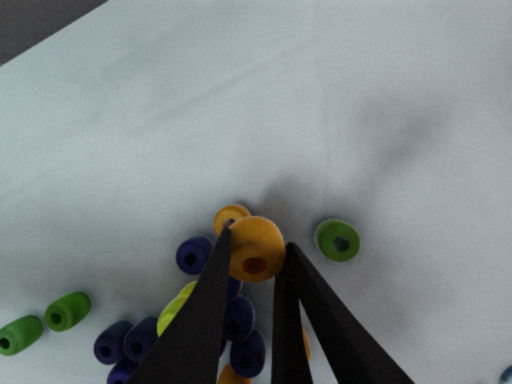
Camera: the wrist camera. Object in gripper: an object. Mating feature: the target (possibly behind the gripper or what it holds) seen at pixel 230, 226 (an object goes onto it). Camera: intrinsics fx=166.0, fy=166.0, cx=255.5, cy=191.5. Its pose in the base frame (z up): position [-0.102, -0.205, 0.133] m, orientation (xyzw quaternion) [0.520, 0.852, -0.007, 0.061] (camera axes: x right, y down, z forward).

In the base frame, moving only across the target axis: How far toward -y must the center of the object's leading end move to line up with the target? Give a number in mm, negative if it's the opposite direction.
16

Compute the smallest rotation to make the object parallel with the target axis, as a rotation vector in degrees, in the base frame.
[20, -20, 0]

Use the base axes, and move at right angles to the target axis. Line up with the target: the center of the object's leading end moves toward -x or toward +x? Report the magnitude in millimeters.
+x, 13 mm

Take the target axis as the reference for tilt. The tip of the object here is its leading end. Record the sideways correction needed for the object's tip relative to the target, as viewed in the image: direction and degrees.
Right, 8°

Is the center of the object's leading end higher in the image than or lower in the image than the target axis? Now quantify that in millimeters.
higher, 4 mm

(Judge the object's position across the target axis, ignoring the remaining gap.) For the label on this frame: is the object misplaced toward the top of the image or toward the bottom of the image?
Top

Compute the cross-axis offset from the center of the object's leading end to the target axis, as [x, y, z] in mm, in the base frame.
[13.2, -16.2, 0.0]

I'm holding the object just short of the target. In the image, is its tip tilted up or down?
Up
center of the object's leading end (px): x=252, y=234
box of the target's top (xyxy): [213, 208, 247, 243]
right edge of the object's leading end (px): x=277, y=232
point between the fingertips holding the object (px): x=255, y=243
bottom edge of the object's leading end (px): x=252, y=251
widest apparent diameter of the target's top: 35 px
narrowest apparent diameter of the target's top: 34 px
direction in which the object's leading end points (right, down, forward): [-0.05, -0.49, 0.87]
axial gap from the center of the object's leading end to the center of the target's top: 31 mm
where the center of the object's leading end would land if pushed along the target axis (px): x=258, y=220
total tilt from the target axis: 28 degrees
